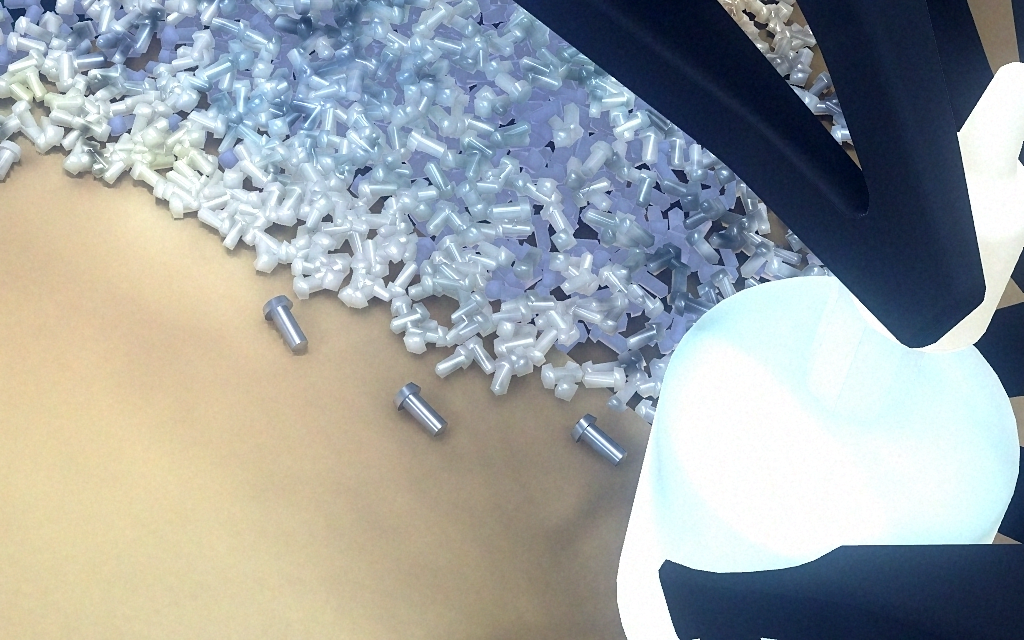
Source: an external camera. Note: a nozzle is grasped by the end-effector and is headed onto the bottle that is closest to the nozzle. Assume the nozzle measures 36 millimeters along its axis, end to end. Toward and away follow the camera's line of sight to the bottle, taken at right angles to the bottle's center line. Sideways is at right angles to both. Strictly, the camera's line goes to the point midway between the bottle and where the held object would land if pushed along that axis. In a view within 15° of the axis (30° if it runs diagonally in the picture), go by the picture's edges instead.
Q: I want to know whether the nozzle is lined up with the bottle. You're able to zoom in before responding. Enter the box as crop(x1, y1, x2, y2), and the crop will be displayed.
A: crop(594, 10, 1024, 440)
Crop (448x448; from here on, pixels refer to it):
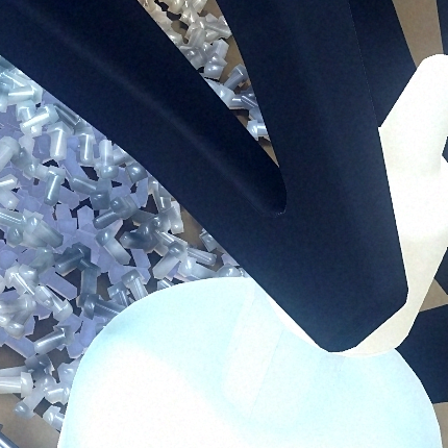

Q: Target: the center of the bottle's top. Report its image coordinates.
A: (308, 293)

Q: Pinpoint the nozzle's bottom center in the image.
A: (339, 298)

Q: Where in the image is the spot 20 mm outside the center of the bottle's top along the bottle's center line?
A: (352, 176)

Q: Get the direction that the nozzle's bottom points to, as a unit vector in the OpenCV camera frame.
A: [-0.22, 0.64, 0.74]

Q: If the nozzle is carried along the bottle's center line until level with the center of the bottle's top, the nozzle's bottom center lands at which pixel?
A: (335, 308)

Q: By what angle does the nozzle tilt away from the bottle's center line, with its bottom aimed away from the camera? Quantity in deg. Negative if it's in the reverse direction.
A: -4

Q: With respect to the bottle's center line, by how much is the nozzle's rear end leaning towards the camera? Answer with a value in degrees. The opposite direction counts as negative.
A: -4

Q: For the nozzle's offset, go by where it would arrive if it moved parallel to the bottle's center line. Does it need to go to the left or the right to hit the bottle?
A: left

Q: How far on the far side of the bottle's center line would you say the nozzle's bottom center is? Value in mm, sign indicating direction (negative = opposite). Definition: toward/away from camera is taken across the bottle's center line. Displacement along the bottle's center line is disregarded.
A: -0.8

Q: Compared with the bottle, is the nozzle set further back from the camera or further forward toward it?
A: Further forward

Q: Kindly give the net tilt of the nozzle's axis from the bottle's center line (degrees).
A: 6
